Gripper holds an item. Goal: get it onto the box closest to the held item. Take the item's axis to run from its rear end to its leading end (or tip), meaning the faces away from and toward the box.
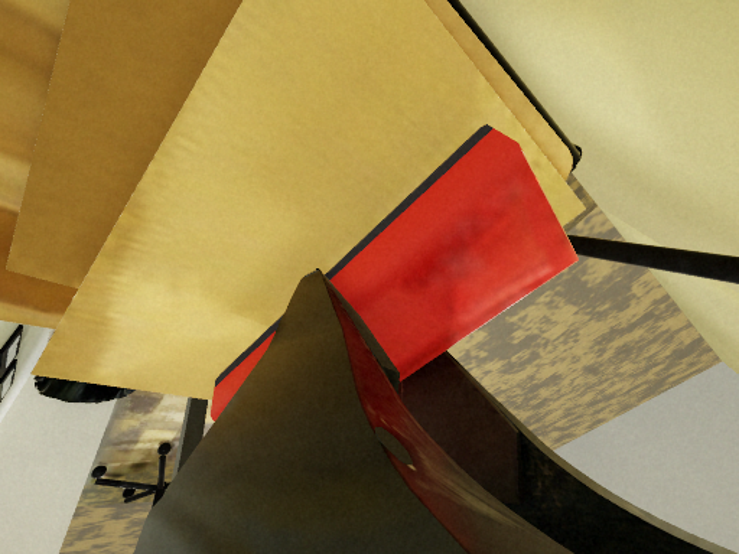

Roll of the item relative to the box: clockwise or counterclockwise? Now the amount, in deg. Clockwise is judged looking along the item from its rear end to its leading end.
Clockwise, 1 degree

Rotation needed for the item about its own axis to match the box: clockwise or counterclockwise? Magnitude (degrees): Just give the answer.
Counterclockwise, 1 degree

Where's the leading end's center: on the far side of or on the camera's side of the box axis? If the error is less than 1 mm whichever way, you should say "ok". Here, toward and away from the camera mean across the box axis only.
Camera's side

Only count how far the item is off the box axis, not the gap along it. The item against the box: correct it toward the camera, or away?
away

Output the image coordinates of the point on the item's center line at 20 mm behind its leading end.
(382, 340)

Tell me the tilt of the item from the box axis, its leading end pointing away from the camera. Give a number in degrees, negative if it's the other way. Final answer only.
0

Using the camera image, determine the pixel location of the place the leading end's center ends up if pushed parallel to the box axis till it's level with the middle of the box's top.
(357, 263)

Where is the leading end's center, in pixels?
(370, 302)

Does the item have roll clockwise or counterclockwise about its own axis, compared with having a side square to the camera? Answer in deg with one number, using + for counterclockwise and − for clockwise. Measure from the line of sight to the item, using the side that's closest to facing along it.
+32

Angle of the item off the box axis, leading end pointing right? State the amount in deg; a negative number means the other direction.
+1

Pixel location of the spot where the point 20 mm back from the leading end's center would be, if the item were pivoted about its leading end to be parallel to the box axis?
(383, 339)

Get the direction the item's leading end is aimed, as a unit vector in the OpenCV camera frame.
[-0.22, -0.66, 0.72]

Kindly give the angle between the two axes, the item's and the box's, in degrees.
1 degree
